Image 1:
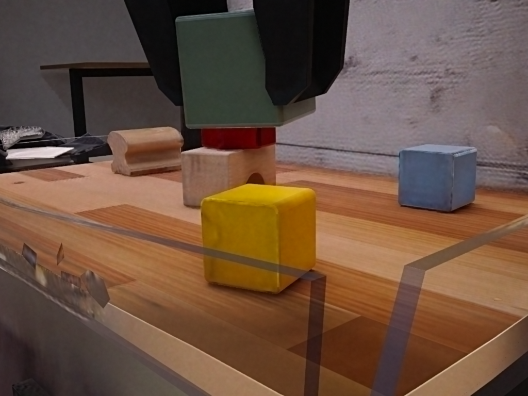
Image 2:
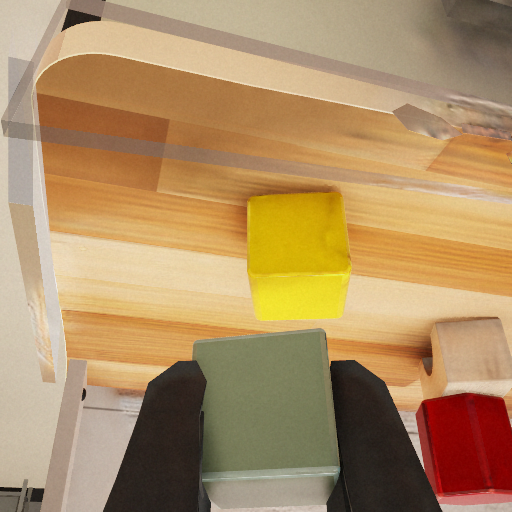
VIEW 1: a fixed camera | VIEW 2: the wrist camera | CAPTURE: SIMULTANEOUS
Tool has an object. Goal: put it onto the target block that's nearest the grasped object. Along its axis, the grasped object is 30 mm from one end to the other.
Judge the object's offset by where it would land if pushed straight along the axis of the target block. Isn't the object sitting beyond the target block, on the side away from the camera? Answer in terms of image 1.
No
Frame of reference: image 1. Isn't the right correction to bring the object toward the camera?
No
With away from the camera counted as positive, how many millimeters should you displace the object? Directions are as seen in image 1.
21.4 mm
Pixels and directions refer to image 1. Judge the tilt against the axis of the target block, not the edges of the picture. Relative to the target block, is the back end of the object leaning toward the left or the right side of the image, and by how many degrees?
Toward the left side, 2.3 degrees
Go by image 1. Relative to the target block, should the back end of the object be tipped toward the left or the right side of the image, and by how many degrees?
Toward the right side, 2.3 degrees
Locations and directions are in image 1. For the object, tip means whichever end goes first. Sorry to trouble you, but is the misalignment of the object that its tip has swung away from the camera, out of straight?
Yes
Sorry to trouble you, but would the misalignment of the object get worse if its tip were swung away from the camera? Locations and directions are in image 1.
Yes
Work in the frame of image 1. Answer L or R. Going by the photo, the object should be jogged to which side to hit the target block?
R
